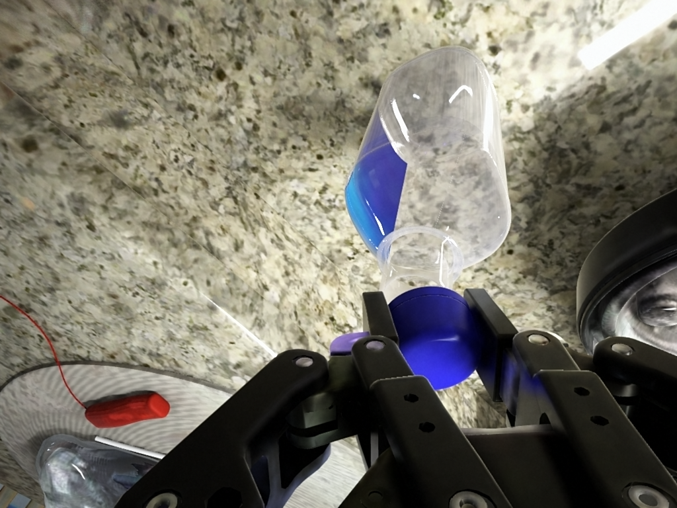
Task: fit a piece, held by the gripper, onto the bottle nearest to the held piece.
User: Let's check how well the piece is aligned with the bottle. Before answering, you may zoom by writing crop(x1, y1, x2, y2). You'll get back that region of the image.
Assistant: crop(320, 230, 470, 380)
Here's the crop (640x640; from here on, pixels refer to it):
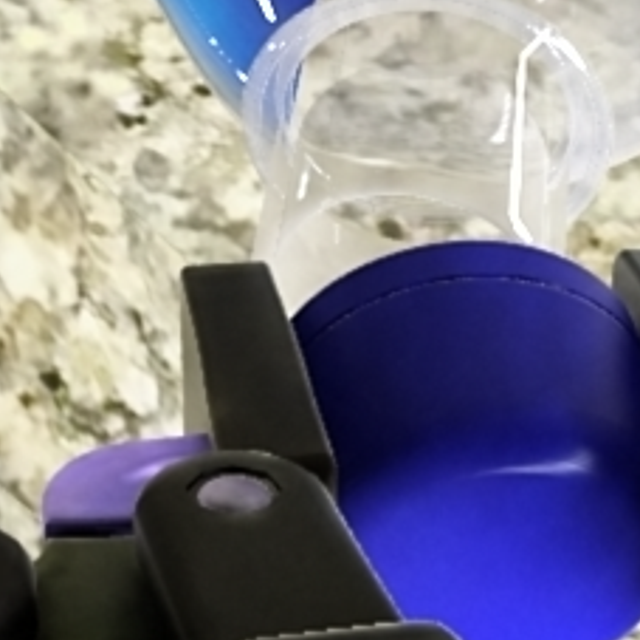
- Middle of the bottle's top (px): (403, 296)
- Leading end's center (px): (448, 380)
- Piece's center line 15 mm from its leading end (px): (483, 527)
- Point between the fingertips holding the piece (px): (432, 371)
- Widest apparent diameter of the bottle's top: 312 px
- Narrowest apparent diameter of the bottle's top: 222 px
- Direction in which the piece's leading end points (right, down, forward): [-0.03, -0.61, 0.79]
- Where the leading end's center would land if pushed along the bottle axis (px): (453, 324)
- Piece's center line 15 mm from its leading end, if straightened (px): (433, 528)
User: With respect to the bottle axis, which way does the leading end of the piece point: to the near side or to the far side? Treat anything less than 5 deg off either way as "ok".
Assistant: ok
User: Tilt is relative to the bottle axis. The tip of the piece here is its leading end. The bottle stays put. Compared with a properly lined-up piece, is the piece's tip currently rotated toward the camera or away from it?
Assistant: The tip is rotated 2° away from the camera.
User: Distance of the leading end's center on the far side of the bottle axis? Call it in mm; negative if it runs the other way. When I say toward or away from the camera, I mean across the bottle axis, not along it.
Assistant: 2.4
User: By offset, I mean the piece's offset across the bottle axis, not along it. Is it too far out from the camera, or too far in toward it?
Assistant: Too far out from the camera, 2.4 mm.
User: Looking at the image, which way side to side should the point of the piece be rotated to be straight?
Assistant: Right
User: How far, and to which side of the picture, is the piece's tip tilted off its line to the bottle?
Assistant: 14° to the left
